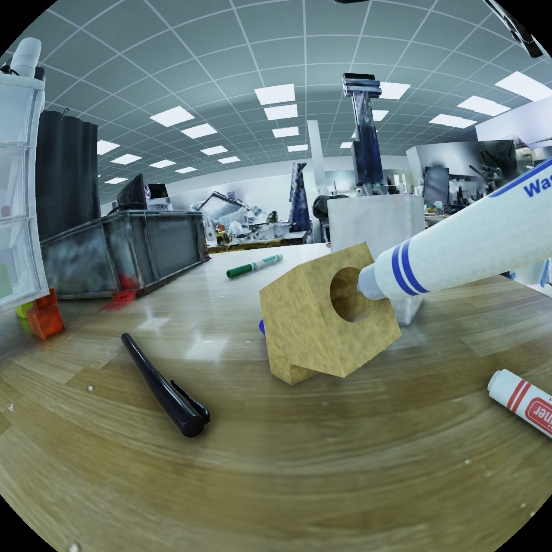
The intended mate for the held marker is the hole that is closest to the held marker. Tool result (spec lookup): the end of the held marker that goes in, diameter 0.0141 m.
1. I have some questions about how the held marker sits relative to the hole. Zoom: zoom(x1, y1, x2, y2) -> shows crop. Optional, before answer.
zoom(282, 170, 552, 440)
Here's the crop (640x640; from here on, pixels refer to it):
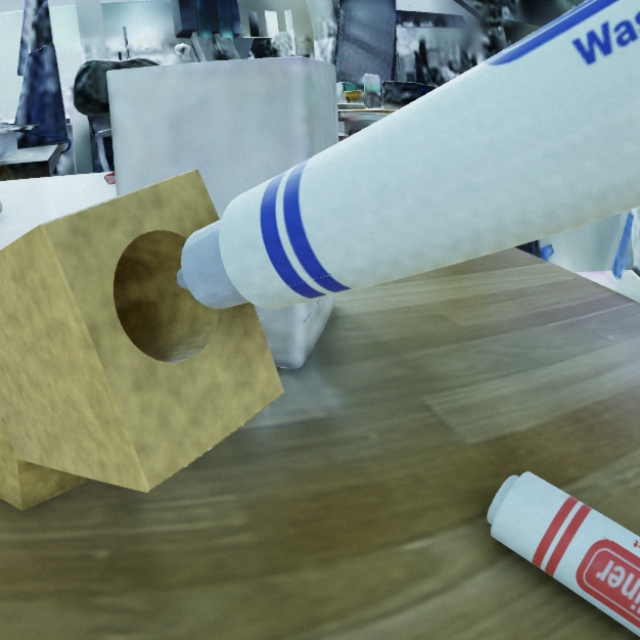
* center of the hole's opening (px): (170, 295)
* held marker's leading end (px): (181, 279)
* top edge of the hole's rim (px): (151, 230)
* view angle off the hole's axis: 38°
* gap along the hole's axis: 2.1 mm
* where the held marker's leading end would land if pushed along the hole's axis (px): (172, 282)

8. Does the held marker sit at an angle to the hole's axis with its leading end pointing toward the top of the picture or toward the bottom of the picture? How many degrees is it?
1° down

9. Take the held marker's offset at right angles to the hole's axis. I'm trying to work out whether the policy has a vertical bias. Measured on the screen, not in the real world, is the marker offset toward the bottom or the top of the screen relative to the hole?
Top

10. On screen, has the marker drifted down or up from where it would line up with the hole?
Up

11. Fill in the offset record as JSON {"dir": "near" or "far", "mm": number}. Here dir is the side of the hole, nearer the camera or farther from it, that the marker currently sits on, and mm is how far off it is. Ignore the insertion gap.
{"dir": "far", "mm": 1.1}

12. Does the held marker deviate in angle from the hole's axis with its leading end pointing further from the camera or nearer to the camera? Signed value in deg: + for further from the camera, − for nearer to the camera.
+3
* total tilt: 4°
